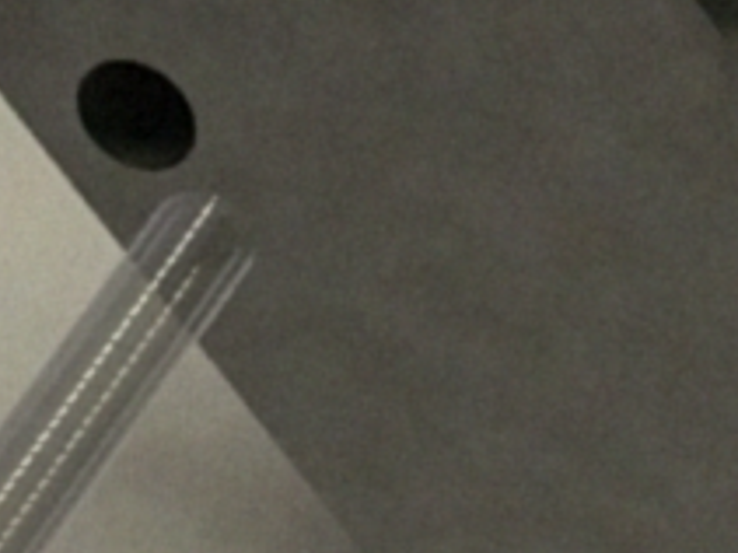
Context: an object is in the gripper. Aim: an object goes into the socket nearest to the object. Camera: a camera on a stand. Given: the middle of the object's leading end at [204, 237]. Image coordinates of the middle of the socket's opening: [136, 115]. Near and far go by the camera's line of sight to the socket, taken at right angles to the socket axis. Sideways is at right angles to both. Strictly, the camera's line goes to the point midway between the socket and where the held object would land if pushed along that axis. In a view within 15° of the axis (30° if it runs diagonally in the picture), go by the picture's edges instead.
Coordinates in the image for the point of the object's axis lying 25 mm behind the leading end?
[42, 460]
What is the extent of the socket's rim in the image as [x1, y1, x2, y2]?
[75, 59, 197, 171]
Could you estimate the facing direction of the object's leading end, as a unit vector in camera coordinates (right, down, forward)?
[0.27, -0.55, 0.79]
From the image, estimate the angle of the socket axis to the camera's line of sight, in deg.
41°
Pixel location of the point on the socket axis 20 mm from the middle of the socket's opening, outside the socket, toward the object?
[3, 284]
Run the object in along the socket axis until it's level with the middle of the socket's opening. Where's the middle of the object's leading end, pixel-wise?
[254, 171]
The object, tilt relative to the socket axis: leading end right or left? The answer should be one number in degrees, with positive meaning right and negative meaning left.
-1
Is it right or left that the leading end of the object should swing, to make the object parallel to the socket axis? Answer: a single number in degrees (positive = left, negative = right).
-1
